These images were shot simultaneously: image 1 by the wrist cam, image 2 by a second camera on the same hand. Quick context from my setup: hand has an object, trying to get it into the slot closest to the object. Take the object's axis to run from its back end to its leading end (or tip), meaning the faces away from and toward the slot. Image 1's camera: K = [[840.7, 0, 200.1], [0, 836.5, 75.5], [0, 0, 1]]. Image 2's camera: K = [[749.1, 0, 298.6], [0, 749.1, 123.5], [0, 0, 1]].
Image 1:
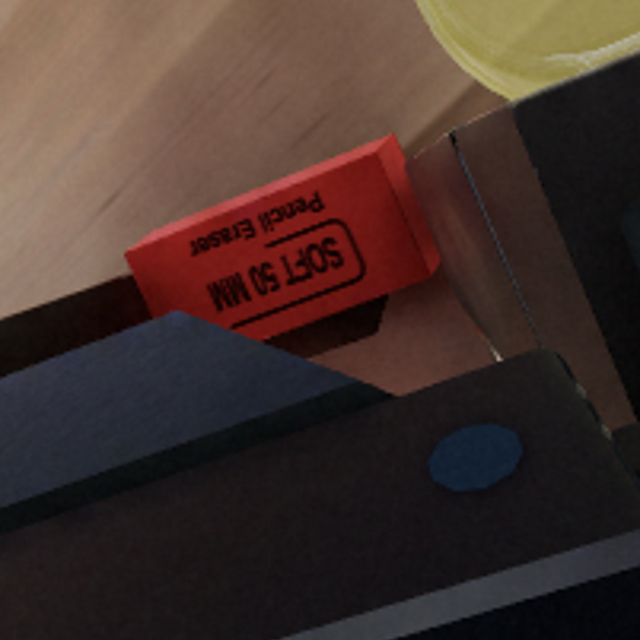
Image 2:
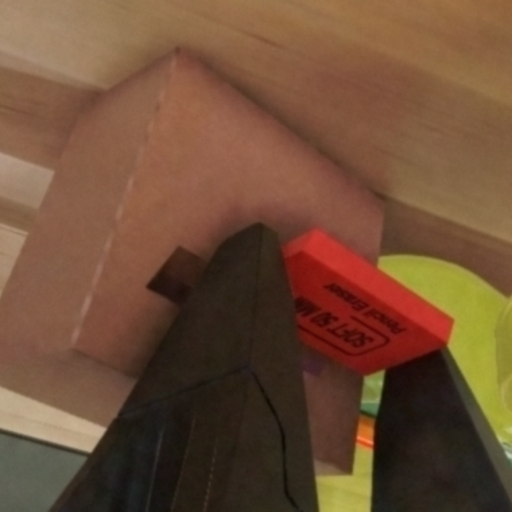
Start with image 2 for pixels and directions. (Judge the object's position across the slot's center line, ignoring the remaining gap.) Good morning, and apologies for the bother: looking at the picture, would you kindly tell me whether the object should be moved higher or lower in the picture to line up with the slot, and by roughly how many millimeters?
Higher, by 4.0 mm
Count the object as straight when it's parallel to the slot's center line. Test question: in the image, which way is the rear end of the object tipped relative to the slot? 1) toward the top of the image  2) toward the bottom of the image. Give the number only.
1
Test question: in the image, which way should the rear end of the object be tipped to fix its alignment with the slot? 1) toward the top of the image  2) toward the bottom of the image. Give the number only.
2
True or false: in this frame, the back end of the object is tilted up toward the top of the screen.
True
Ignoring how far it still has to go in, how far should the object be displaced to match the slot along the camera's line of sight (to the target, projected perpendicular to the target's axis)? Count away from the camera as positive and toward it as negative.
-10.6 mm
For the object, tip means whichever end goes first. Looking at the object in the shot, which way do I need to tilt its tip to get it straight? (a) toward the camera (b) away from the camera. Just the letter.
b
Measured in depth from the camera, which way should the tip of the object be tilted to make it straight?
Away from the camera
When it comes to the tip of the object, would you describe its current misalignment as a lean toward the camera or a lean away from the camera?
Toward
